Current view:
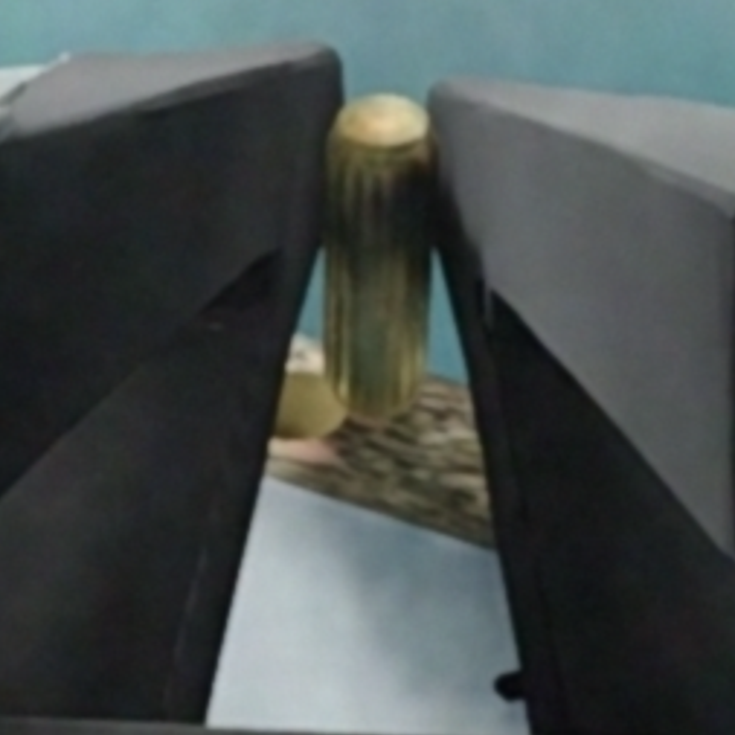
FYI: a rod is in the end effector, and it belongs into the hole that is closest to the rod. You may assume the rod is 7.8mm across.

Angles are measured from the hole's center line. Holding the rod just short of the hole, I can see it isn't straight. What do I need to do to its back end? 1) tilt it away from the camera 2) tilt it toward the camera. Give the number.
1
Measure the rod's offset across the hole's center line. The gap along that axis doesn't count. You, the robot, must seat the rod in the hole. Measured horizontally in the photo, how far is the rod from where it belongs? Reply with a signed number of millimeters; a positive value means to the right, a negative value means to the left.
+6 mm
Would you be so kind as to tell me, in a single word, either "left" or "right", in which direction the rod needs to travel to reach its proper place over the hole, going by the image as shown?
left
